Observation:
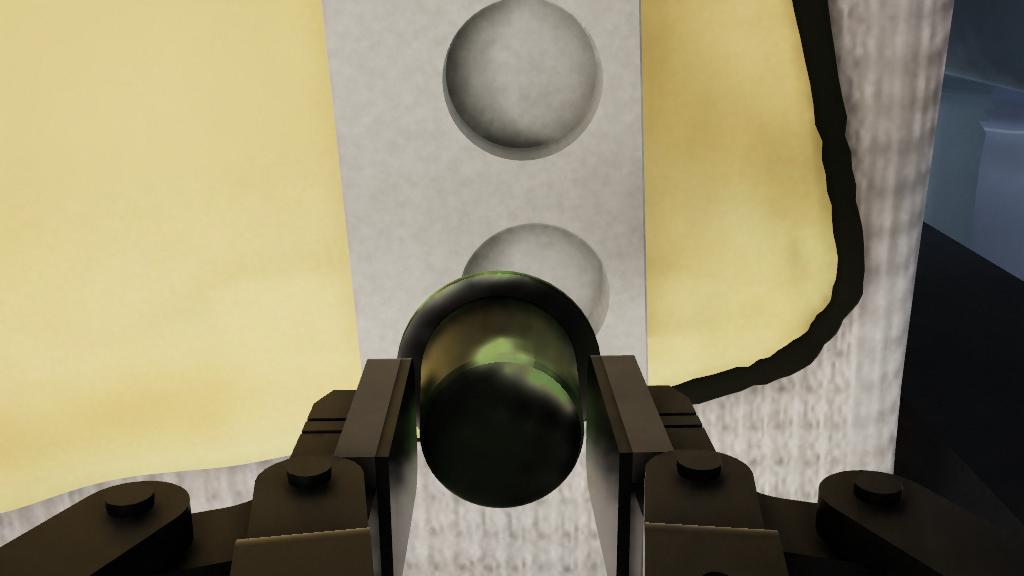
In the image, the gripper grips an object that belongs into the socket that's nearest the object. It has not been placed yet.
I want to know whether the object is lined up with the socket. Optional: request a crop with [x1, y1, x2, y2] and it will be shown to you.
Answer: [280, 30, 800, 550]
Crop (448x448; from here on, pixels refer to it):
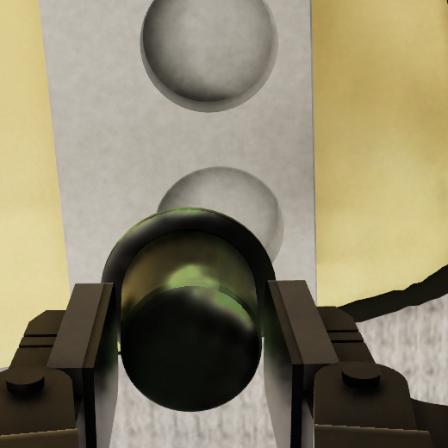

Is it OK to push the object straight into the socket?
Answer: No. Shift the object 8 mm to the right and 12 mm further from the camera. Then guide it straight in.

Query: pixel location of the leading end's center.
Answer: [188, 291]

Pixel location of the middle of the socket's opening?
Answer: [219, 229]

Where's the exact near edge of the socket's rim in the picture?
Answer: [215, 166]

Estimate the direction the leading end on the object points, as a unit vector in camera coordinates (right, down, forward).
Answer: [-0.03, -0.27, 0.96]

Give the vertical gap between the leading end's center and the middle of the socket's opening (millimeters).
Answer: 76

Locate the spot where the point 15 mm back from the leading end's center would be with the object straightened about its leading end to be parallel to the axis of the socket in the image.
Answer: [188, 322]

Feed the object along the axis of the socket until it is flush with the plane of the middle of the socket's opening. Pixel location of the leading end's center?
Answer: [187, 189]
